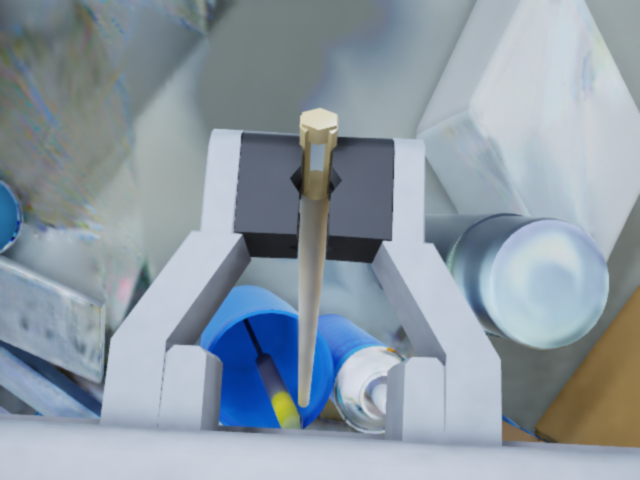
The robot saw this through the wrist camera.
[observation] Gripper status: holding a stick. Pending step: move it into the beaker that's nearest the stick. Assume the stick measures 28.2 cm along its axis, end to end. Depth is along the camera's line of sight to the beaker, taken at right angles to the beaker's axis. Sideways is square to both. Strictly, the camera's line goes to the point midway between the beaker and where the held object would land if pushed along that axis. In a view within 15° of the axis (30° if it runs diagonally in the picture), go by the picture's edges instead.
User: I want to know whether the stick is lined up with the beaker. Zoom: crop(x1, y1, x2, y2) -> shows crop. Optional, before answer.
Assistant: crop(150, 160, 470, 480)
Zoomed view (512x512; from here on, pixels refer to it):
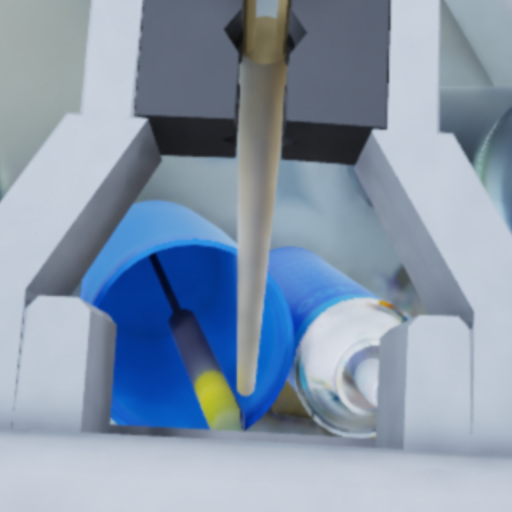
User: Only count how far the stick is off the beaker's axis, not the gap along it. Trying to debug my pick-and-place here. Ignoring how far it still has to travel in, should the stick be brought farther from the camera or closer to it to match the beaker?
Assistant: Closer
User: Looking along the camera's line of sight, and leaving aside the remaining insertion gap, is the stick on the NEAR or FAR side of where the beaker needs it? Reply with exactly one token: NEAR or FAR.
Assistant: FAR
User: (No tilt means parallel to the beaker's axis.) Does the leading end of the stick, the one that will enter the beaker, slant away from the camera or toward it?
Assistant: away
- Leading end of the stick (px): [245, 387]
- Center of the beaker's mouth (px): [190, 344]
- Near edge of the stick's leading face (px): [241, 379]
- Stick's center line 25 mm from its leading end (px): [246, 375]
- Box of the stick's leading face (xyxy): [236, 378, 254, 396]
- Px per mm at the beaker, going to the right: 2.9
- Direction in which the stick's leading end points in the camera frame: [-0.03, 0.37, 0.93]
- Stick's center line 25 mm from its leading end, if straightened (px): [258, 408]
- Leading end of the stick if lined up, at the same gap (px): [198, 360]
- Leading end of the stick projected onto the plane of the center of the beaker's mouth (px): [235, 369]
